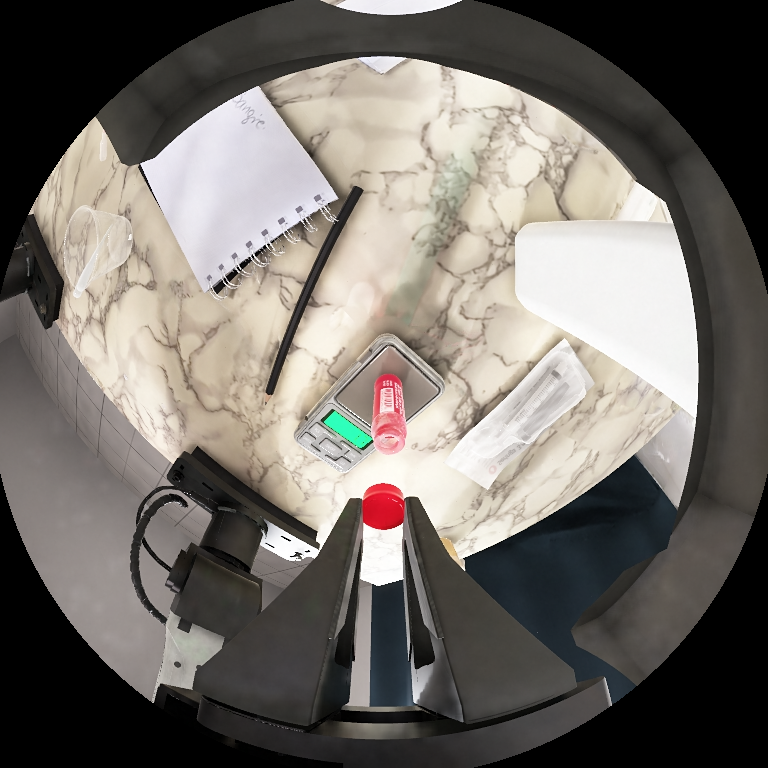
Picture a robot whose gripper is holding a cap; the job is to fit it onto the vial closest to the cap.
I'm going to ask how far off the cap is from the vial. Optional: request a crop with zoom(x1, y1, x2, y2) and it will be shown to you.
zoom(320, 410, 470, 560)
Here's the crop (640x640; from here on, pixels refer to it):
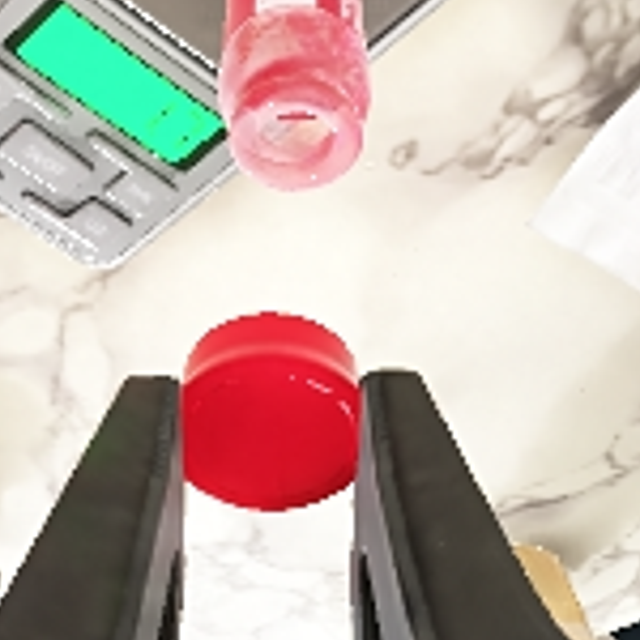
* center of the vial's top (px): [296, 146]
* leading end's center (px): [270, 379]
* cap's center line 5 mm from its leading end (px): [270, 412]
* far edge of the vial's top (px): [296, 195]
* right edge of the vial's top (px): [364, 145]
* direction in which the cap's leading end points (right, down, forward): [0.00, -0.24, 0.97]
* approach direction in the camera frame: [0.00, -0.47, 0.88]
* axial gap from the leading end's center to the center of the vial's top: 35.4 mm
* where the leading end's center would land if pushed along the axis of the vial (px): [272, 135]
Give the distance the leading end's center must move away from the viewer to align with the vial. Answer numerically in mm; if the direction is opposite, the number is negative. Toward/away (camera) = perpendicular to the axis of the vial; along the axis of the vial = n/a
1.6
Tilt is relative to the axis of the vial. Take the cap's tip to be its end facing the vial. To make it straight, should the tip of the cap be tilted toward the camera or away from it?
The tip should be tilted 14° toward the camera.
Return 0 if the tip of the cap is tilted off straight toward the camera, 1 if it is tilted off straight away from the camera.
1
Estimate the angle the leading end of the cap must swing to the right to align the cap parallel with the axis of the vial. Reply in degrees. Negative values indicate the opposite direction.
0
